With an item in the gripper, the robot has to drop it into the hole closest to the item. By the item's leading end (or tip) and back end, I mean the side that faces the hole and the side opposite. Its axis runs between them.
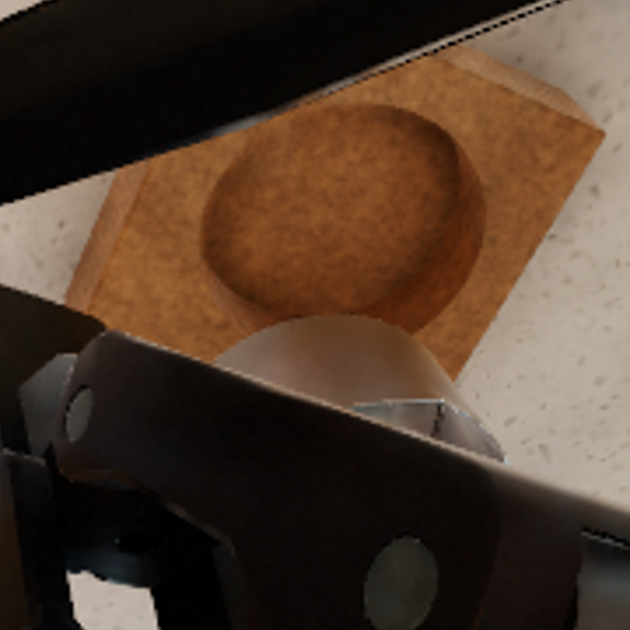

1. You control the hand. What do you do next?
Tilt the item's back end 2° left and 2° closer to the camera, pivoting on its leading end. Shift the item 19 mm right and 14 mm closer to the camera. Then slide it straight in.
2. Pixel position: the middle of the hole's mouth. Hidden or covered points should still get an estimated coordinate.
(345, 239)
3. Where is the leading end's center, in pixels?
(309, 429)
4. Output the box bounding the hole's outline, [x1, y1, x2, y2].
[200, 104, 485, 359]
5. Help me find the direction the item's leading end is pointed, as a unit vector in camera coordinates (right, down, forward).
[-0.23, -0.58, 0.78]
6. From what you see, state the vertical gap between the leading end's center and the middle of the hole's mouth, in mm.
32 mm
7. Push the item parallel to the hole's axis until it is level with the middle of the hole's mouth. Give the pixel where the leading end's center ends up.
(277, 329)
